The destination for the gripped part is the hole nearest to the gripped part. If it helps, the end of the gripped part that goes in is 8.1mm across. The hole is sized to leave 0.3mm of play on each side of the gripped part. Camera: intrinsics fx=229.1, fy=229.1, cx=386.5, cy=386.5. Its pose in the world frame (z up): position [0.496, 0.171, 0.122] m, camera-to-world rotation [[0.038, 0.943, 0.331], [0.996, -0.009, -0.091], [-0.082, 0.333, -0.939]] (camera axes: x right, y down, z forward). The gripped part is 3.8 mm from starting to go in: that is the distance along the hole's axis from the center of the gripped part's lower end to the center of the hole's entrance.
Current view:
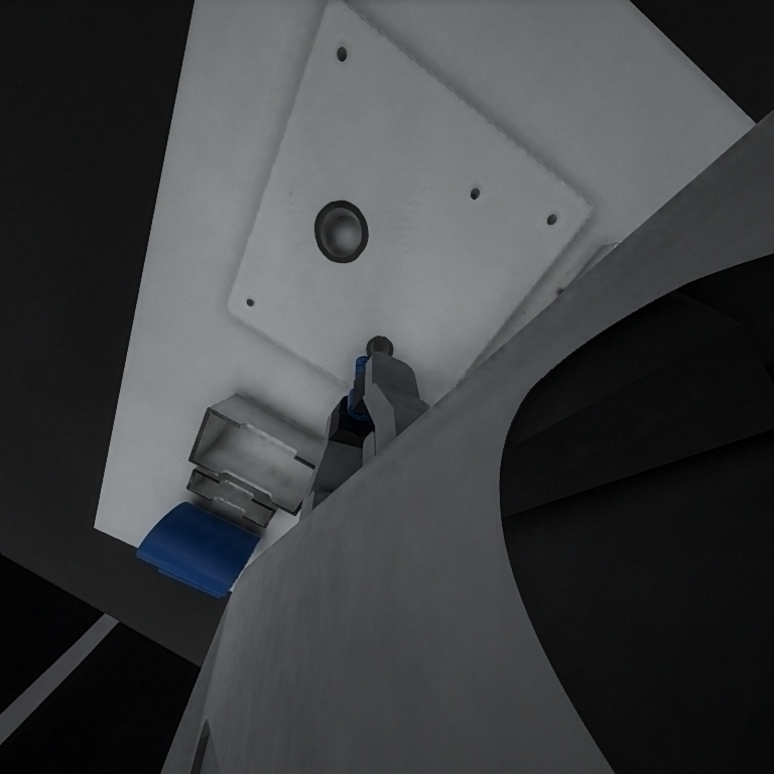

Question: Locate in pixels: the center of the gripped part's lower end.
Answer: [364, 362]

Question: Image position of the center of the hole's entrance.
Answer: [379, 349]

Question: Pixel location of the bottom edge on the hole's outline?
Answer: [379, 359]

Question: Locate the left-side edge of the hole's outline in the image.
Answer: [370, 349]

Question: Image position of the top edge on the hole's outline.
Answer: [379, 340]

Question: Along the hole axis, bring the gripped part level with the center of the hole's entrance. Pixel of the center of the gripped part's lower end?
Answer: [366, 360]

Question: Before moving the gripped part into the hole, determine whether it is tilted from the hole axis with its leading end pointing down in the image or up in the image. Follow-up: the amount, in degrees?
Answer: Unclear from this view: probably between 53 deg up and 10 deg down. A closer look or another angle would help.

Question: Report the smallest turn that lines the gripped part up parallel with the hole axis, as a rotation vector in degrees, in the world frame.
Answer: [7, -27, 0]

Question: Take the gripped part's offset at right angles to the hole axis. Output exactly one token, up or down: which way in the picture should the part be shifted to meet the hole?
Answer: up

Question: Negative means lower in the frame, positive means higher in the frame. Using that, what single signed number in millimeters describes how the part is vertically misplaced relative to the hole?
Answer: -5 mm

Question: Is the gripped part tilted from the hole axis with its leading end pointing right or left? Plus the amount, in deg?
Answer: Can't tell exactly from this view: somewhere between 45 deg left and 18 deg right. I'd look again from closer, or from another side.

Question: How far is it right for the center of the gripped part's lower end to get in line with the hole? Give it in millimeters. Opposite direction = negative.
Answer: 7

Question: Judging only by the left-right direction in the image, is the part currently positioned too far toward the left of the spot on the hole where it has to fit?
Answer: Yes

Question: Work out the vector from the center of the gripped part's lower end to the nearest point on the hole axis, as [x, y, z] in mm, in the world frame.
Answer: [-5.1, 6.8, 0.0]

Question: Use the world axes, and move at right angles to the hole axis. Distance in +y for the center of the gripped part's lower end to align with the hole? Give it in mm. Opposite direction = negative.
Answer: 7
